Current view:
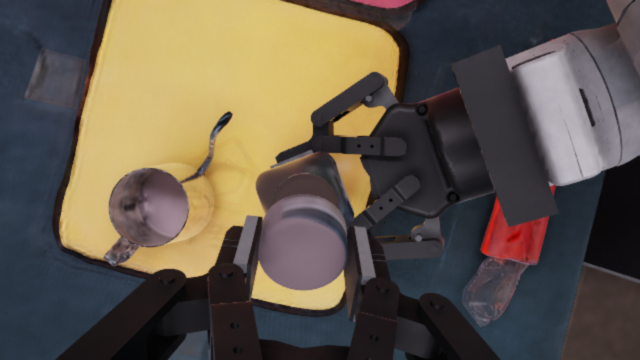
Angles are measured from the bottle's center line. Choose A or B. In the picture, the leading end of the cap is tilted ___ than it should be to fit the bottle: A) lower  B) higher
B

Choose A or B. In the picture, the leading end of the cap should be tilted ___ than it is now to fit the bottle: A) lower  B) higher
A

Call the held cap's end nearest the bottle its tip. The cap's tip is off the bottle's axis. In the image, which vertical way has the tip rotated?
Up

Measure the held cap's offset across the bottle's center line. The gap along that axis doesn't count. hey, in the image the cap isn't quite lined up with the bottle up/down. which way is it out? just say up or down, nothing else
down

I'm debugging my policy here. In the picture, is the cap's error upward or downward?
Downward

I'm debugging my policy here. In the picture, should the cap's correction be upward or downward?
Upward
